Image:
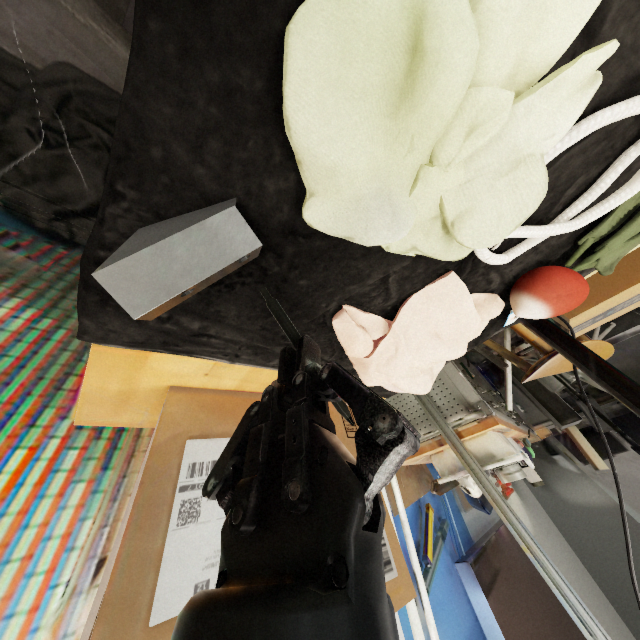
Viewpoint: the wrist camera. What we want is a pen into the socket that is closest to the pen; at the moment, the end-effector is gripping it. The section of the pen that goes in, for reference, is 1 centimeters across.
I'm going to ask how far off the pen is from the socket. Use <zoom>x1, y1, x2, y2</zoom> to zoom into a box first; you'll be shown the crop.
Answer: <zoom>200, 240, 300, 340</zoom>
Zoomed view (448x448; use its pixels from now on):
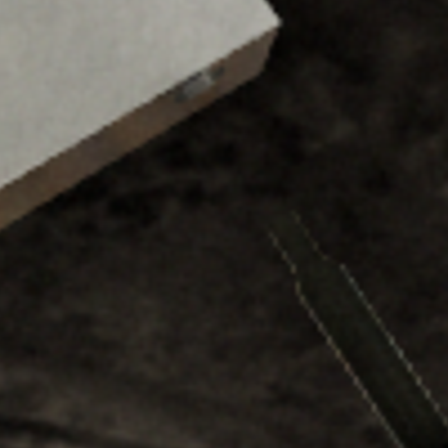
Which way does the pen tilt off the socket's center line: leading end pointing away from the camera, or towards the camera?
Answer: Away
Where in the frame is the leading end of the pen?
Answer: (280, 220)
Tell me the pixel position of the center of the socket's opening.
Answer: (200, 84)
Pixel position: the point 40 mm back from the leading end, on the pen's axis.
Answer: (397, 396)
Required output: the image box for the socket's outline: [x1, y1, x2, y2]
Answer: [174, 66, 226, 102]
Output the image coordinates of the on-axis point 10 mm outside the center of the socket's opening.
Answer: (235, 132)
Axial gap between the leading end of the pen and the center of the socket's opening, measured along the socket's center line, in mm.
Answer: 27.1 mm
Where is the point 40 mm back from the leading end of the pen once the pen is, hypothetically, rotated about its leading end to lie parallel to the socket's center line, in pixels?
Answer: (405, 388)
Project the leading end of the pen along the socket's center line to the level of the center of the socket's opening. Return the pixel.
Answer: (187, 97)
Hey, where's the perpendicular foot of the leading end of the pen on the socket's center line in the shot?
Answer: (293, 210)
